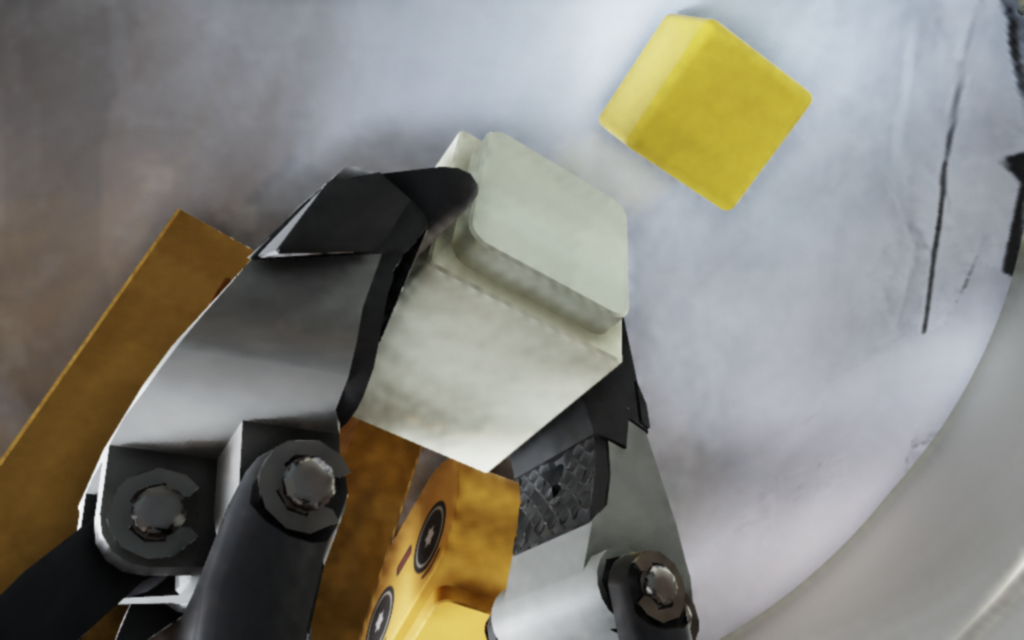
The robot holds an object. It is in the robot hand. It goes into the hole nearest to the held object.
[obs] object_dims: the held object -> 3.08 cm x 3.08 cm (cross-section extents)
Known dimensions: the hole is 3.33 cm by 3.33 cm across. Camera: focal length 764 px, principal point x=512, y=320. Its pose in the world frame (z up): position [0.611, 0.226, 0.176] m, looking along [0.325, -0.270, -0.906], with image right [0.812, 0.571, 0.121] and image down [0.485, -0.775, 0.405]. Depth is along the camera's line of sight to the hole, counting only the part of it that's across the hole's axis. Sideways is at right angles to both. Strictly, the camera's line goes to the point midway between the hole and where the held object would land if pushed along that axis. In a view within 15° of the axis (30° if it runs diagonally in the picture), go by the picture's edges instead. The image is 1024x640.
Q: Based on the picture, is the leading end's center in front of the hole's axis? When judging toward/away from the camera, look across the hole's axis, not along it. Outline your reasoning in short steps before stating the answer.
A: Leading end at x=423, y=368, hole at x=272, y=390
Gap along the axis ≈ 18.6 mm
Pushed straight in, it lands at x=378, y=405
Its miss has a component of 63.1 px away from the viewer
Scale that way ≈ 4.78 px/mm
Offset = 63.1 / 4.78 = 13.2 mm
So: no

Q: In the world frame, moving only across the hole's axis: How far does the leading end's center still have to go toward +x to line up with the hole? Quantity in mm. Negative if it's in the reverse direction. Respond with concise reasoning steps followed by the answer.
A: Move toward the bottom of the picture ≈ -15.7 mm, along [0.94, -0.18, 0.29]
Move away from the viewer ≈ -13.2 mm, along [0.34, 0.50, -0.79]
x: -15.7 × 0.94 + -13.2 × 0.34 = -19.2 mm
So: -19.2

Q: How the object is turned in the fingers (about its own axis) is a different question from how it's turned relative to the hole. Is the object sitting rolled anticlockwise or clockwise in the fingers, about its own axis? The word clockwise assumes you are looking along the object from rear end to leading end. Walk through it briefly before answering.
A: Across its leading end, its midline runs from x=342, y=330 to x=497, y=402
Square in the fingers, that would run from x=340, y=341 to x=497, y=392
So it's rolled about 9° clockwise
So: clockwise

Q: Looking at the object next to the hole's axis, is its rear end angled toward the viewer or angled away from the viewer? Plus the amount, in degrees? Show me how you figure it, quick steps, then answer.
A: Leading end at x=423, y=368
30 mm back along its center line: x=514, y=266
If it were straight, that would be at x=517, y=288
The difference has a component of 15.0 px away from the viewer
At about 4.64 px/mm, that's 15.0 / 4.64 = 3.2 mm
Its rear end leans asin(3.2 / 30) = 6° that way, so its leading end points toward the viewer
So: away, 6 degrees

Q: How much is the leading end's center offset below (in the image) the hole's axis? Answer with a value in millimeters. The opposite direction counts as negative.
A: 15.7

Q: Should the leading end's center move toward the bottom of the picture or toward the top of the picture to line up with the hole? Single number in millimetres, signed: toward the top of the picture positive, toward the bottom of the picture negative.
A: 15.7

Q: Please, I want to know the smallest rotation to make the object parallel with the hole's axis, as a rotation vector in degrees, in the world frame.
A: [7, 1, -2]

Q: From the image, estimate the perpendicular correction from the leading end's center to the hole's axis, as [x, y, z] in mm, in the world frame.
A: [-19.2, -3.8, 6.0]

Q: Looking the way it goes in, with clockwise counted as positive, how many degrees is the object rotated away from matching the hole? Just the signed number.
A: -3

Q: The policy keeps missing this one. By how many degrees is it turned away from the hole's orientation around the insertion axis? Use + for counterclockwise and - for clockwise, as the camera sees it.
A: 3°

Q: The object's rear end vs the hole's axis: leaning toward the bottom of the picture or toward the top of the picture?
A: up

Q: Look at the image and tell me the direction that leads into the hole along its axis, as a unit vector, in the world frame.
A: [0.00, -0.84, -0.54]

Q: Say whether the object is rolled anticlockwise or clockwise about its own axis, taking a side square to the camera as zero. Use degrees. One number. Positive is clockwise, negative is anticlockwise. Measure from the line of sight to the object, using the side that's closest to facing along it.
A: -22
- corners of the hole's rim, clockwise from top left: x=225, y=276, x=382, y=360, x=322, y=513, x=134, y=428
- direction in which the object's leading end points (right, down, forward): [-0.53, 0.55, 0.64]
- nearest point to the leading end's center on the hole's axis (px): x=309, y=347
